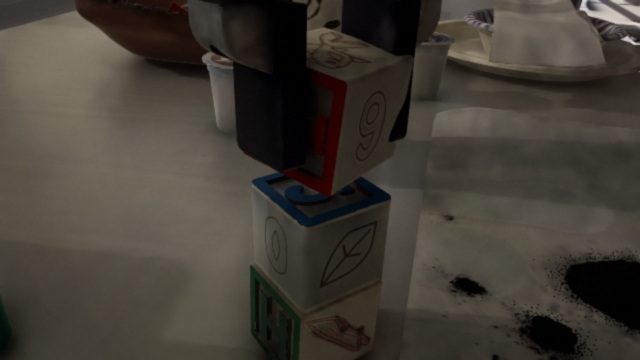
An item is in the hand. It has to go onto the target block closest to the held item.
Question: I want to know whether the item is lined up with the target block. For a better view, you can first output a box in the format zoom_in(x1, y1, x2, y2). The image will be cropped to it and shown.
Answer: zoom_in(170, 0, 450, 280)
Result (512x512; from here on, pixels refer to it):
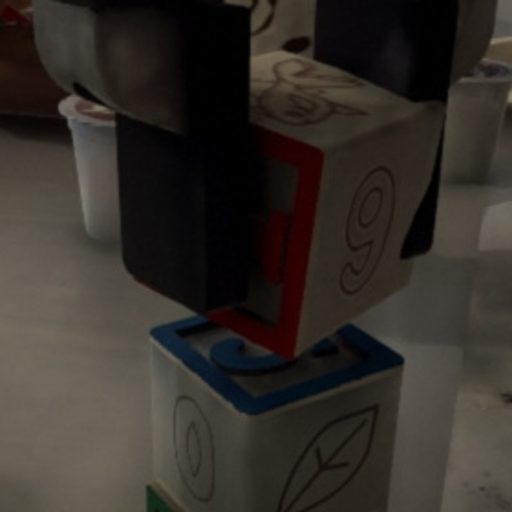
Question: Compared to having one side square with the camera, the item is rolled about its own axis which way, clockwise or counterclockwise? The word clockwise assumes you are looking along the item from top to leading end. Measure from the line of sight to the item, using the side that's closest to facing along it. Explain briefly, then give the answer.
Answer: Across its leading end, its midline runs from x=199, y=249 to x=354, y=323
Square to the camera, that would run from x=175, y=272 to x=370, y=297
So it's rolled about 34° clockwise
=> Clockwise
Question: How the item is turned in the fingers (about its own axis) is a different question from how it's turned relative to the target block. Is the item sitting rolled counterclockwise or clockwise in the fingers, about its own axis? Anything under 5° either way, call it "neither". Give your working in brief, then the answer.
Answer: Across its leading end, its midline runs from x=199, y=249 to x=354, y=323
Square in the fingers, that would run from x=217, y=243 to x=337, y=331
So it's rolled about 15° counterclockwise
=> Counterclockwise
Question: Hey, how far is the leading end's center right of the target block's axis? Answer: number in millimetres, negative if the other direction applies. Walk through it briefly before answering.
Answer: Leading end at x=273, y=284, target block at x=275, y=343
Gap along the axis ≈ 10.2 mm
Pushed straight on, it lands at x=270, y=344
Its miss has a component of 4.4 px left
Scale that way ≈ 6.41 px/mm
Offset = 4.4 / 6.41 = 0.7 mm
=> -0.7
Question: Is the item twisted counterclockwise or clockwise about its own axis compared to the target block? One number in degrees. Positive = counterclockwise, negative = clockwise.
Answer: 18
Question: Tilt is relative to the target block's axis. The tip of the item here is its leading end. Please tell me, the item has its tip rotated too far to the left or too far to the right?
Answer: Too far to the left.
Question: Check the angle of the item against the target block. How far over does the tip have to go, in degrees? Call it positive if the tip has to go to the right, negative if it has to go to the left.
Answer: +4°
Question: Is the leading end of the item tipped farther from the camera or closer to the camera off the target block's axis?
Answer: Farther
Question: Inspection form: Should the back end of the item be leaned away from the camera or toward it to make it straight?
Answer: The back end should be leaned 3° away from the camera.
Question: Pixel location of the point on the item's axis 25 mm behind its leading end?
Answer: x=293, y=125
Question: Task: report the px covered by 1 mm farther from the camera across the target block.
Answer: 3.1
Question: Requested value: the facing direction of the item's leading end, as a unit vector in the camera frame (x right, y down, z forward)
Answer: [-0.11, 0.85, 0.52]
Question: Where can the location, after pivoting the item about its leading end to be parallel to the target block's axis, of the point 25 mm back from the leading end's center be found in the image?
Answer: x=280, y=121
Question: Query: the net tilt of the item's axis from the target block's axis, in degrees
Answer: 5°
